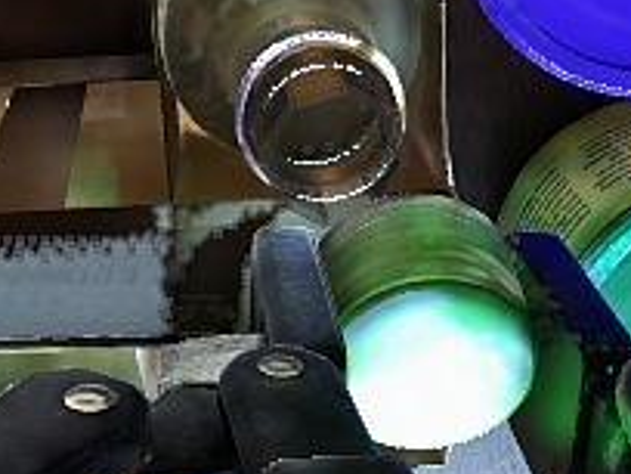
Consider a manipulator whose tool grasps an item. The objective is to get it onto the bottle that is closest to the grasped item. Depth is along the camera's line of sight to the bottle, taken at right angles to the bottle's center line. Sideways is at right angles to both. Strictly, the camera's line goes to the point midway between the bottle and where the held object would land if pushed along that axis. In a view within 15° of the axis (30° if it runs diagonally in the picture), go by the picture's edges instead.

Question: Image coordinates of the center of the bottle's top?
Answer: (335, 157)
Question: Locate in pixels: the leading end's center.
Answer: (407, 277)
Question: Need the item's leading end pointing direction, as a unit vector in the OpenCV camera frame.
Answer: [0.00, -0.53, 0.85]
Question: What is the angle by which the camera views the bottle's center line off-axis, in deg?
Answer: 21 degrees
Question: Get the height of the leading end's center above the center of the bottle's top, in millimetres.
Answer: 16 mm
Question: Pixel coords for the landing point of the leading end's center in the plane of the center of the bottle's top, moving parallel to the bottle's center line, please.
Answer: (386, 227)
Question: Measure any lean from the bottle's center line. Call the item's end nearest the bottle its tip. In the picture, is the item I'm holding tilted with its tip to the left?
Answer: No
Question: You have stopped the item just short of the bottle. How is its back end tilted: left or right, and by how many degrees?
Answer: Left, 6°
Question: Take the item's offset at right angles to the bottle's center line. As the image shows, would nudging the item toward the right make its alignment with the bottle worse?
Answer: Yes
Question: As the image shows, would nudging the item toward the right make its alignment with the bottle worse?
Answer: Yes
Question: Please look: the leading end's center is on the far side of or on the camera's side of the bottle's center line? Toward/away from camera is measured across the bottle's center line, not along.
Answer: Far side
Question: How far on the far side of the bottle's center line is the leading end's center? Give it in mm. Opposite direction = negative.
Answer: 12
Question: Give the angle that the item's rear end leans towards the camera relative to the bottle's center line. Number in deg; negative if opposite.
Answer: -11
